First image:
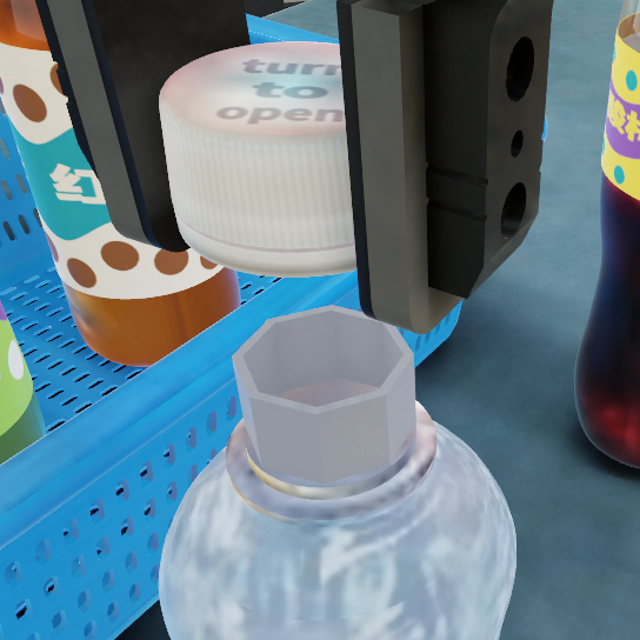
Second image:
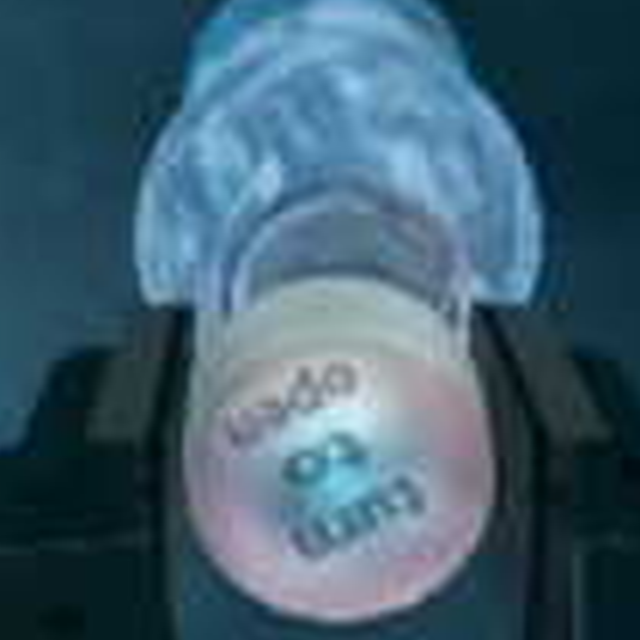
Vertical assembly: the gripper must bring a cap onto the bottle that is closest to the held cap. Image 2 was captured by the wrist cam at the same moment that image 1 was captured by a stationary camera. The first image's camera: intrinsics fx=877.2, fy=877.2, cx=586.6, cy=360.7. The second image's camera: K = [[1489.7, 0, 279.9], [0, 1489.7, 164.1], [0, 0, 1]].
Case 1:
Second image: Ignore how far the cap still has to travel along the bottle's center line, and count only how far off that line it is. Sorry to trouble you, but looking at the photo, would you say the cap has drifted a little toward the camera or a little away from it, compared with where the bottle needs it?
toward

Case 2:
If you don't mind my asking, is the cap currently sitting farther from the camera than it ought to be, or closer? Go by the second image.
closer

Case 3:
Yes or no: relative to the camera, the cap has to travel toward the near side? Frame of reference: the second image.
No

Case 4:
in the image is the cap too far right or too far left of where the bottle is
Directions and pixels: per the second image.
too far left

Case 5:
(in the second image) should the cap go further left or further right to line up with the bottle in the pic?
further right

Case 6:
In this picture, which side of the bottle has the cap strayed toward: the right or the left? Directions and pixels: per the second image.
It has strayed toward the left.
